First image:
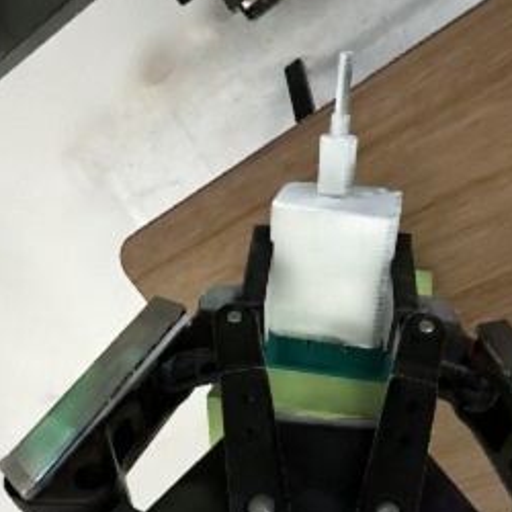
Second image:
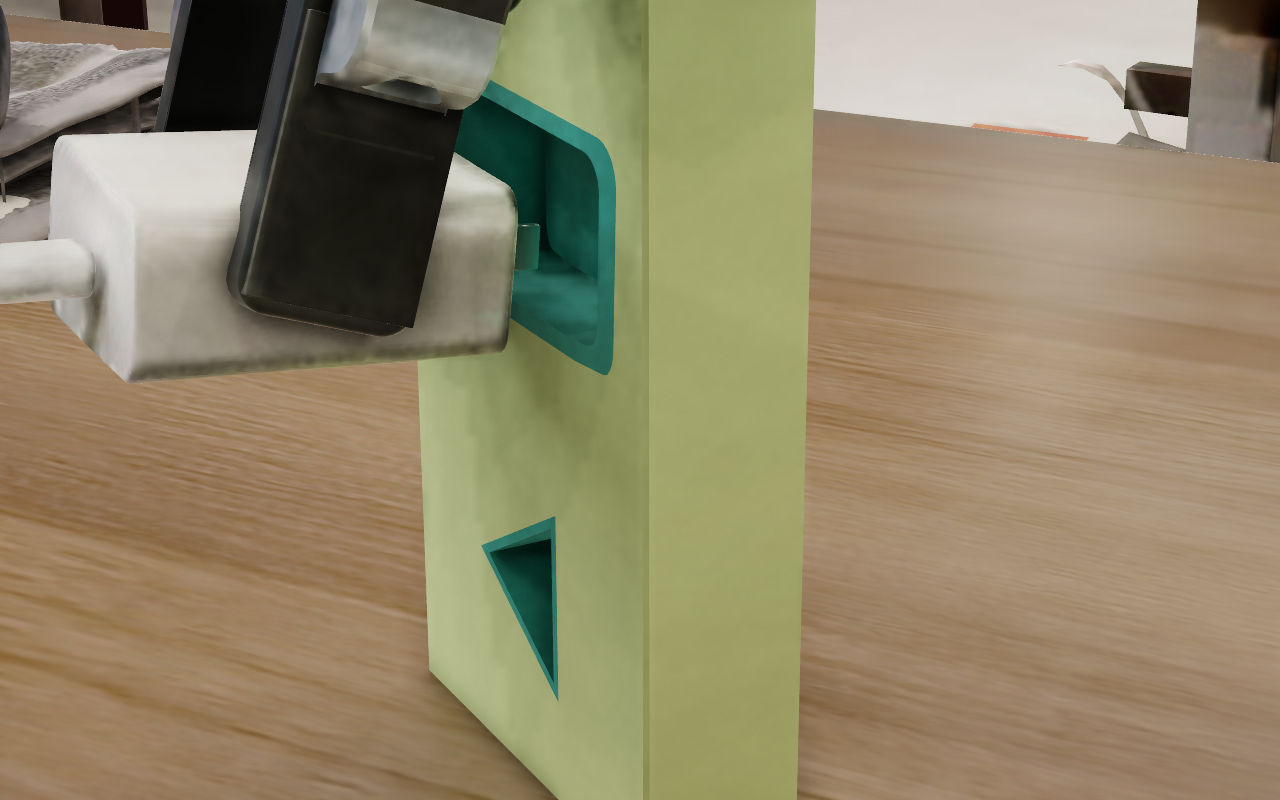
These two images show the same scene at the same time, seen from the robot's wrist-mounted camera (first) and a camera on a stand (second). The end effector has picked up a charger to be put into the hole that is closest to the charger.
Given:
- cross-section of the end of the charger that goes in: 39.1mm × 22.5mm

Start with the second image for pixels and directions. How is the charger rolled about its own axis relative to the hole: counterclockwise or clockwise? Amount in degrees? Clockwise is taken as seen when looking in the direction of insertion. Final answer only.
counterclockwise, 1°

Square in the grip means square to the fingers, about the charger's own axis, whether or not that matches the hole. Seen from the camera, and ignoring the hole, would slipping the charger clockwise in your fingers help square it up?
No

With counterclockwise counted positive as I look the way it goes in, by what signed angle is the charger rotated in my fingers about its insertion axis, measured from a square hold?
-7°

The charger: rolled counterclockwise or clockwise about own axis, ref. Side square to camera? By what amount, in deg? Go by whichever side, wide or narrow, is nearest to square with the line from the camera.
clockwise, 15°

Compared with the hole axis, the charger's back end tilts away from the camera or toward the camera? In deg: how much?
0°

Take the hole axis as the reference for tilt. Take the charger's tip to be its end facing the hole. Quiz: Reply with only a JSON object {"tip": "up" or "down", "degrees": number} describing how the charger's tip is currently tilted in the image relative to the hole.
{"tip": "down", "degrees": 5}

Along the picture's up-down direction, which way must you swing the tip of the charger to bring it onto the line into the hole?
Upward

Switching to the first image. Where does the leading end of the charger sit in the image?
[326, 345]

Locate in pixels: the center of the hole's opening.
[326, 350]

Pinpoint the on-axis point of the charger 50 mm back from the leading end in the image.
[336, 217]

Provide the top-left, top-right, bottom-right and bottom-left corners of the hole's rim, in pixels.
[276, 327], [388, 339], [383, 378], [259, 363]

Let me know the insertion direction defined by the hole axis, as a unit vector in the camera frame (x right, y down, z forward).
[-0.02, 0.88, 0.48]

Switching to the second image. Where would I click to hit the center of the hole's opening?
[522, 214]

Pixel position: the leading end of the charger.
[518, 234]

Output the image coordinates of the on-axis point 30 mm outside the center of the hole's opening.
[306, 247]

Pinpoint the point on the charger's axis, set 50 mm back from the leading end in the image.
[141, 254]

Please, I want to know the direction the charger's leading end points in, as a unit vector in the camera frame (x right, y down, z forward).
[0.89, -0.08, 0.44]

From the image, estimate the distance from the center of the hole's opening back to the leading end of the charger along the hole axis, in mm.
1 mm

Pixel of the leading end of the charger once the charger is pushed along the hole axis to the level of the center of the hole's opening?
[524, 233]

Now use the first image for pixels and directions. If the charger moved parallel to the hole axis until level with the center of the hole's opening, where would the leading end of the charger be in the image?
[326, 347]
